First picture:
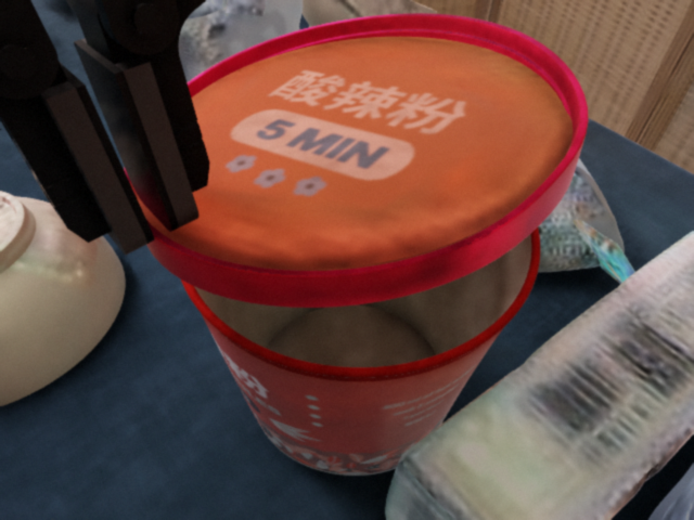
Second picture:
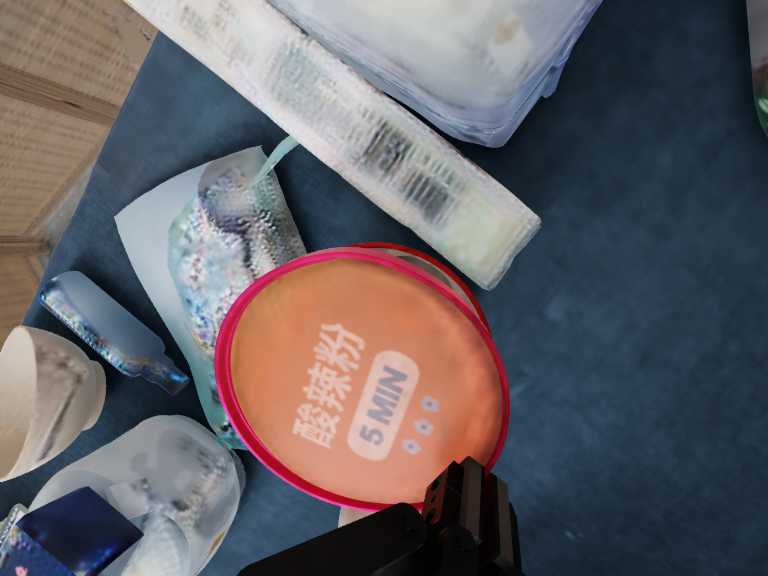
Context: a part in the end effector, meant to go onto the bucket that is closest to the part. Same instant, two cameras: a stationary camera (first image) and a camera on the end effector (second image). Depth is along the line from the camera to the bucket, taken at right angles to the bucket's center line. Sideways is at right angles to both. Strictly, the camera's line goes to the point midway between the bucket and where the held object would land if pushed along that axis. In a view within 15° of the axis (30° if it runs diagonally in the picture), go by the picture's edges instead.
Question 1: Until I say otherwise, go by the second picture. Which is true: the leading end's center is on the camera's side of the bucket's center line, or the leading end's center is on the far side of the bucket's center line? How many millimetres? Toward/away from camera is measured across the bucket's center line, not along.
4.8 mm to the far side
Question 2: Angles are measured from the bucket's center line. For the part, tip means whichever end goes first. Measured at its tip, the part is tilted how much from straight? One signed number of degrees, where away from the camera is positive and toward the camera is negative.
-10°
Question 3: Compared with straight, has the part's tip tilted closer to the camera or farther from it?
Closer to the camera.
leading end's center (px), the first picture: x=349, y=152
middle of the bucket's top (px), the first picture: x=357, y=217
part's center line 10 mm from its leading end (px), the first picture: x=345, y=120
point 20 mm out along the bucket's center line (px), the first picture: x=359, y=167
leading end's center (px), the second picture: x=362, y=383
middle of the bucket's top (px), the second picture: x=378, y=358
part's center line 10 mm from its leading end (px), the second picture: x=355, y=395
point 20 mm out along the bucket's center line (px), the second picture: x=370, y=373
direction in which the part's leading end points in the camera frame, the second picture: [0.23, -0.30, 0.93]
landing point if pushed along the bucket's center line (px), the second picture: x=372, y=365
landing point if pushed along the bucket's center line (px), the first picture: x=348, y=208
